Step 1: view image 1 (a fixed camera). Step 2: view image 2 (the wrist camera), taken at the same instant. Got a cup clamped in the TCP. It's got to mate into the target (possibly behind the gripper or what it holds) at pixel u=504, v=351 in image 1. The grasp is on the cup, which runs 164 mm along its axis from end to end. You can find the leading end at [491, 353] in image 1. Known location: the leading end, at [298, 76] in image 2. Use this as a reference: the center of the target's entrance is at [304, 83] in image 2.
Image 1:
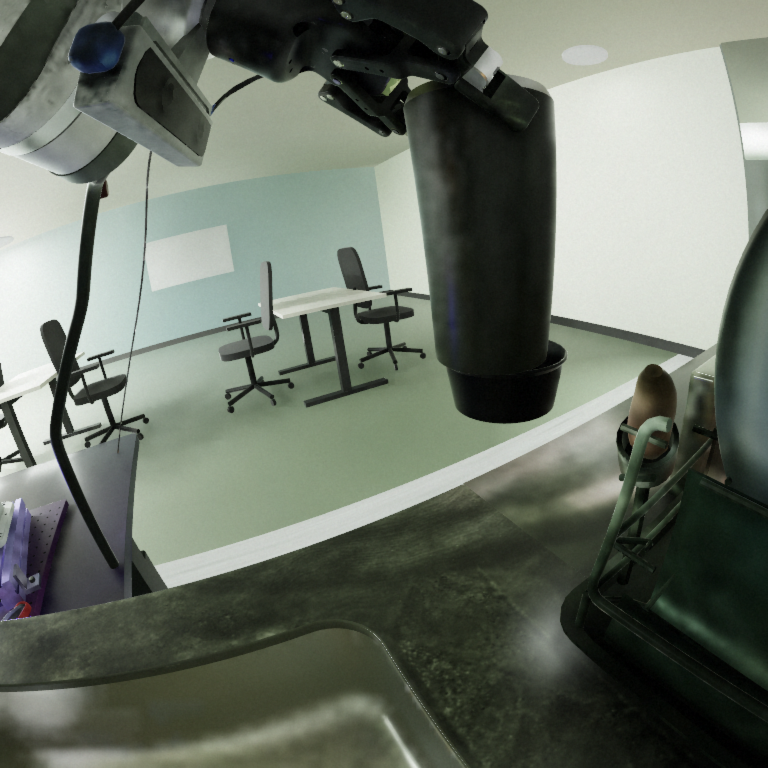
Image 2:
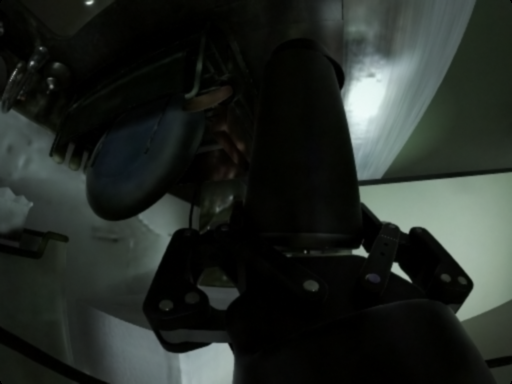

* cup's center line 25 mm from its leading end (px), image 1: [490, 314]
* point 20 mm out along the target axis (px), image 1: [502, 322]
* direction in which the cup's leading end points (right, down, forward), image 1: [0.11, 0.91, 0.41]
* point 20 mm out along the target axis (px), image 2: [306, 97]
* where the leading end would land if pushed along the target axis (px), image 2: [298, 74]
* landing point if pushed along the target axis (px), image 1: [491, 358]
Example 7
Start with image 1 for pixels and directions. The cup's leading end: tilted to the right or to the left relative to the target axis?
left
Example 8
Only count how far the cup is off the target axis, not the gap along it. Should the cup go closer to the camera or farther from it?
Farther
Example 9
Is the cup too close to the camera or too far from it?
Too close
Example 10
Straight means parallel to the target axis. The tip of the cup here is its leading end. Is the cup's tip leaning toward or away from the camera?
It's leaning away from the camera.
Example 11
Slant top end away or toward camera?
away
